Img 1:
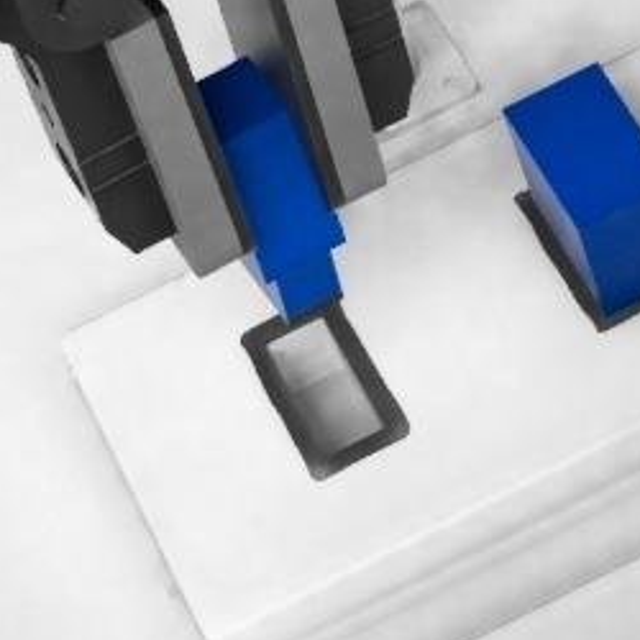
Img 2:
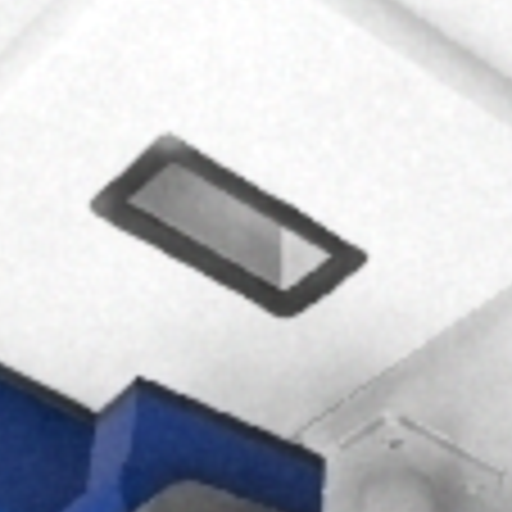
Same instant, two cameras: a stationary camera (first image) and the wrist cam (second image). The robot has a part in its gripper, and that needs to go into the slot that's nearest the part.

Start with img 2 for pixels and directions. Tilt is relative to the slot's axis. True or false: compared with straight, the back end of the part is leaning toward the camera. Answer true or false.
false

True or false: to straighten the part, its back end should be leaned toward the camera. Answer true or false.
true

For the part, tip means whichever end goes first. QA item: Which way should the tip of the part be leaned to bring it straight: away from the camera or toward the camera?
The tip should be leaned 3° away from the camera.

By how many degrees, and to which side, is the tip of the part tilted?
3° to the right

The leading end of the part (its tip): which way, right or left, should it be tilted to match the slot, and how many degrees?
Left, 3°

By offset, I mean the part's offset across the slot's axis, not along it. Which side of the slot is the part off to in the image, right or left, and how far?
Left, 1.1 mm

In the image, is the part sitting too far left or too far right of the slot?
Left

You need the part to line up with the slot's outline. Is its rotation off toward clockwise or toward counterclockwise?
It's off toward counterclockwise.

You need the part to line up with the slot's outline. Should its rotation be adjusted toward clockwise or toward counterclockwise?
It should be adjusted toward clockwise.

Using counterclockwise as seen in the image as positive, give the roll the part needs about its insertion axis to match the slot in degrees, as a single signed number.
-6
